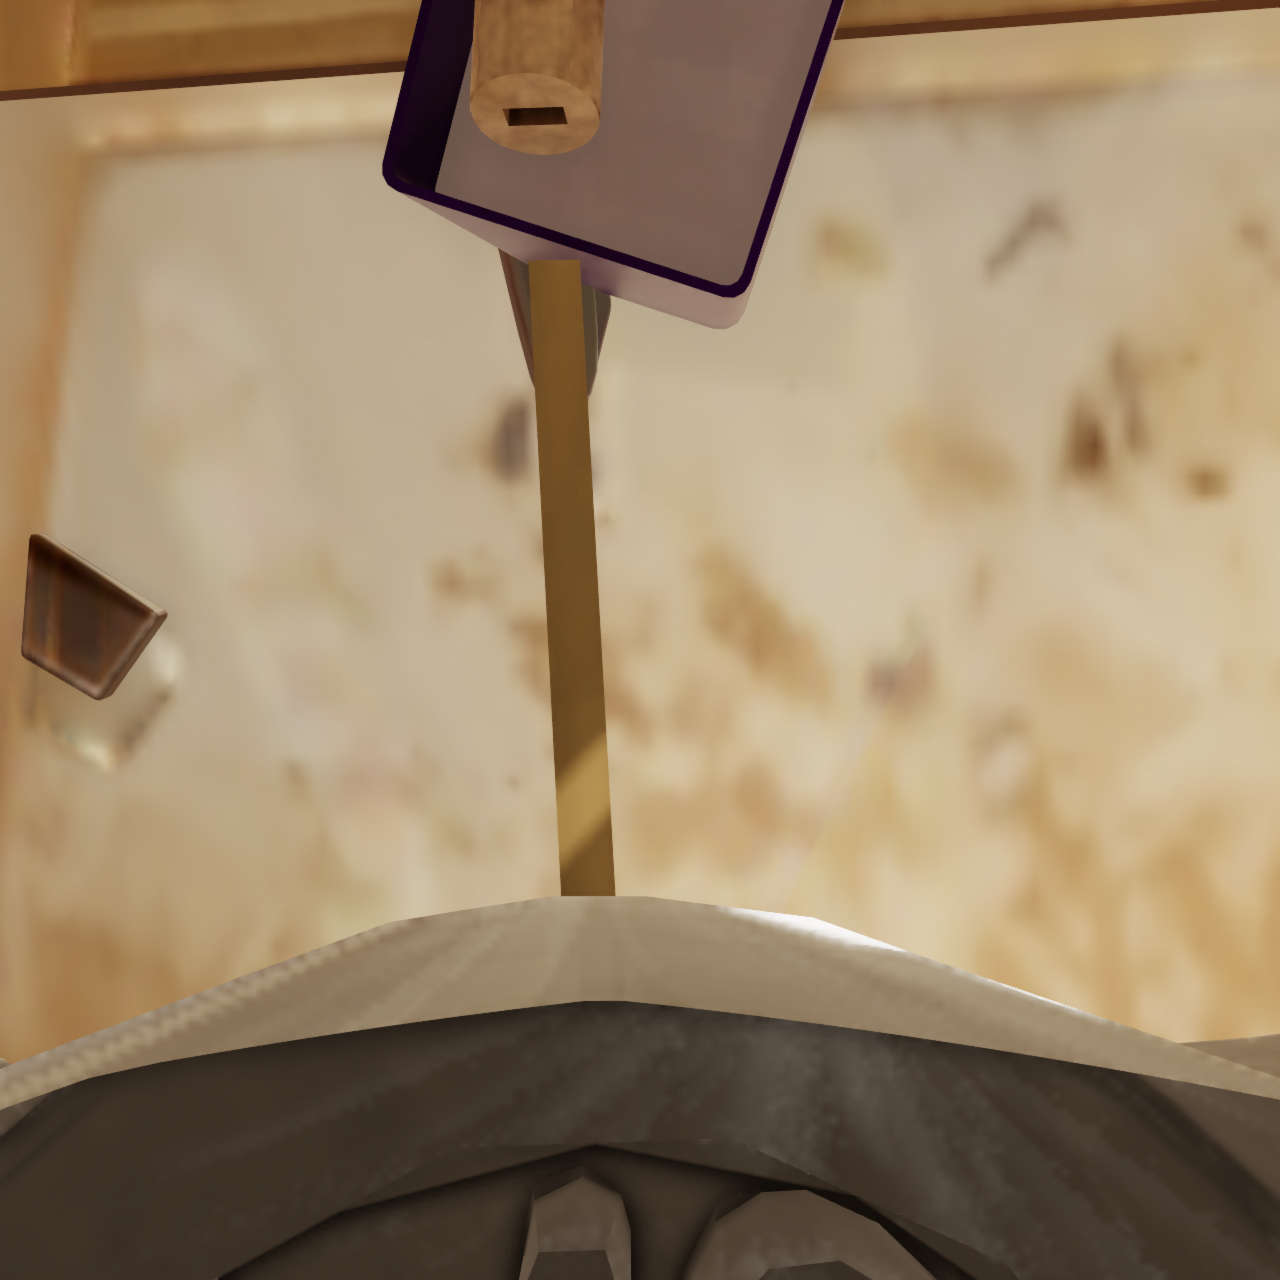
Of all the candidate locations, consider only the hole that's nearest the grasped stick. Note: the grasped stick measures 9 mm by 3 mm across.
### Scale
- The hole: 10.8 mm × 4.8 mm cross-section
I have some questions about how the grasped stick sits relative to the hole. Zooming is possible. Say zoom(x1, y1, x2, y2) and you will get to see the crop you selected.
zoom(380, 100, 770, 490)
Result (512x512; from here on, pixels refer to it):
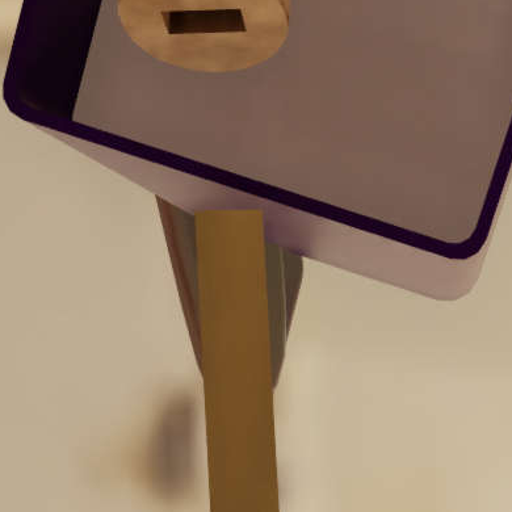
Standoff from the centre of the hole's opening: 25.9 mm
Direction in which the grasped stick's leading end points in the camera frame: [-0.06, -0.99, 0.08]
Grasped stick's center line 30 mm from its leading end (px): [240, 433]
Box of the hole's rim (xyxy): [160, 8, 246, 34]
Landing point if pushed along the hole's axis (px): [236, 34]

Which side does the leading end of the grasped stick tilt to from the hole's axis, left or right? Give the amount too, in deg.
Left, 5 deg

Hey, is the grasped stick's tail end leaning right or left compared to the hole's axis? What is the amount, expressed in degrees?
Right, 5 deg

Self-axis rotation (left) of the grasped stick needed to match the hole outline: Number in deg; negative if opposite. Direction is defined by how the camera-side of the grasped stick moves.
10

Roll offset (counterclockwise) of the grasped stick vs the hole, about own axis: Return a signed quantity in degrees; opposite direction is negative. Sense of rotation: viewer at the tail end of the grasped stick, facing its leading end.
-10
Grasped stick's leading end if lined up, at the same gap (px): [195, 205]
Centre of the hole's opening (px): [203, 21]
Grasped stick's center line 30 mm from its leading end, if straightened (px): [219, 432]

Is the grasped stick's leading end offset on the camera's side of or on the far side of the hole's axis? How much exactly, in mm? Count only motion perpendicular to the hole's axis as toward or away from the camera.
Far side, 1.9 mm
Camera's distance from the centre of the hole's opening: 19.5 cm
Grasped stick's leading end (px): [228, 215]
